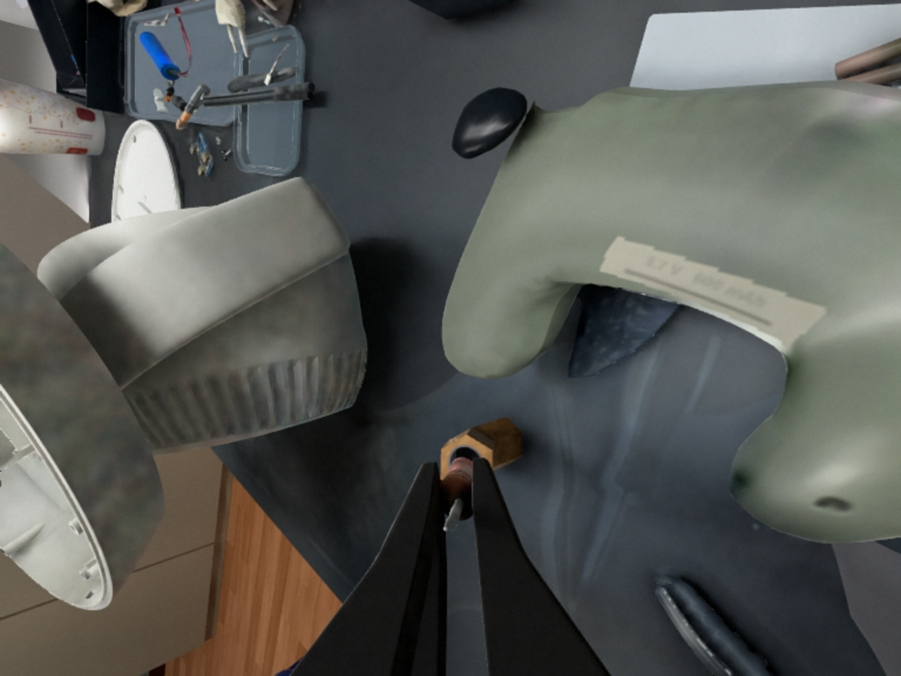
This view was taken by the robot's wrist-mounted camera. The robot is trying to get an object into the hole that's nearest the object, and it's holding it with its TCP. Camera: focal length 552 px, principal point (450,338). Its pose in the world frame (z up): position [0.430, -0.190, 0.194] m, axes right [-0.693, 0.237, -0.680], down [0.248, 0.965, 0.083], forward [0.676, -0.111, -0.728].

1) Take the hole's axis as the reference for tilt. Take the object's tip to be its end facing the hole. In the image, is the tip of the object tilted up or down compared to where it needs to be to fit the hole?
down

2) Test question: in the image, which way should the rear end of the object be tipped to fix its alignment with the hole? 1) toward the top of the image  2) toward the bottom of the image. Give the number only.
2

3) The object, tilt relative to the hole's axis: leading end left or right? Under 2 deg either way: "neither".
left

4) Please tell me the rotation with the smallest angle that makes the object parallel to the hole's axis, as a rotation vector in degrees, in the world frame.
[-3, 4, -3]

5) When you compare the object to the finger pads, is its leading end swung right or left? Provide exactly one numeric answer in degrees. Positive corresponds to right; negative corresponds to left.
-2.8

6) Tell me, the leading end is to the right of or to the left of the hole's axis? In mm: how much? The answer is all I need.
0 mm
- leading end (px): (463,472)
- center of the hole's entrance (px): (466,464)
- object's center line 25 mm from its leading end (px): (462,477)
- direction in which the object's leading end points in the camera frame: [0.04, 0.18, 0.98]
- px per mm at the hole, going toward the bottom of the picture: 2.5
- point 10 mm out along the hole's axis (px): (465,468)

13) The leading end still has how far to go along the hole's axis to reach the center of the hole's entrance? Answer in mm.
Hard to tell when looking along the axis: about 6 to 30 mm. A side view would settle it.
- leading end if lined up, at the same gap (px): (463,471)
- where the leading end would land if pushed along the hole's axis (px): (466,465)
